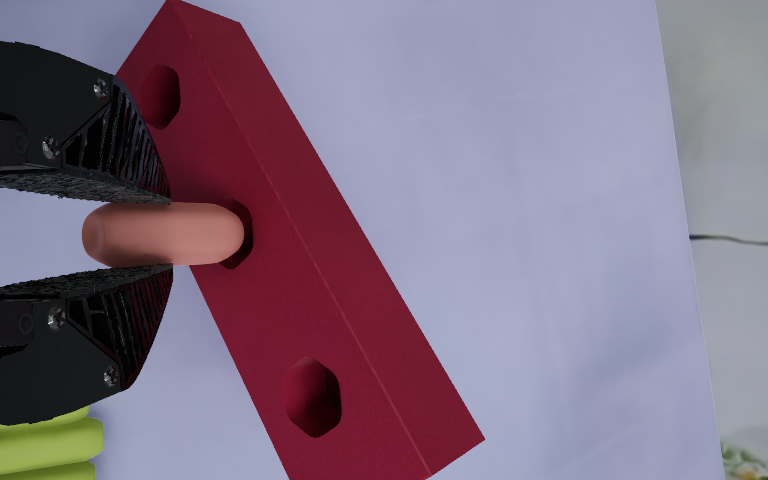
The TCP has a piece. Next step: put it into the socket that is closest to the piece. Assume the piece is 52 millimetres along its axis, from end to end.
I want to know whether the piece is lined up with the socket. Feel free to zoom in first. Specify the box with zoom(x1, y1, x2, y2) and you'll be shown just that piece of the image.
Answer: zoom(60, 90, 350, 380)
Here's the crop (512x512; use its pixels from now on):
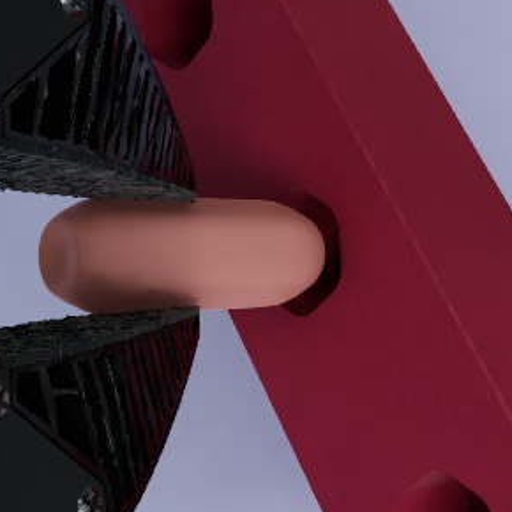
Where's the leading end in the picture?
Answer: [303, 252]
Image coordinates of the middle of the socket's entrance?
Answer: [297, 252]
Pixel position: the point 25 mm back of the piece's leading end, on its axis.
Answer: [199, 254]
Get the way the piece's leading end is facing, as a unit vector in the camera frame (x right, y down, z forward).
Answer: [0.57, -0.02, 0.82]
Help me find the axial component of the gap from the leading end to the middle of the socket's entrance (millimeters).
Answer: 2 mm
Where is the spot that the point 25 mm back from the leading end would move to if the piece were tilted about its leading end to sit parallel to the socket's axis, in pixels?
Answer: [201, 252]
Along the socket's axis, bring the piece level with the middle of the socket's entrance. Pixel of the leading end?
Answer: [310, 252]
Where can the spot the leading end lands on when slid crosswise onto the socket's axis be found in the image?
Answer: [290, 252]
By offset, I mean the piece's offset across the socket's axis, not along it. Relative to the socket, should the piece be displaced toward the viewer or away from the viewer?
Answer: Away from the viewer
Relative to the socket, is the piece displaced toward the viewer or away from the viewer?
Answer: Toward the viewer
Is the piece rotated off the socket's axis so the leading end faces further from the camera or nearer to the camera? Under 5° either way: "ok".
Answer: ok
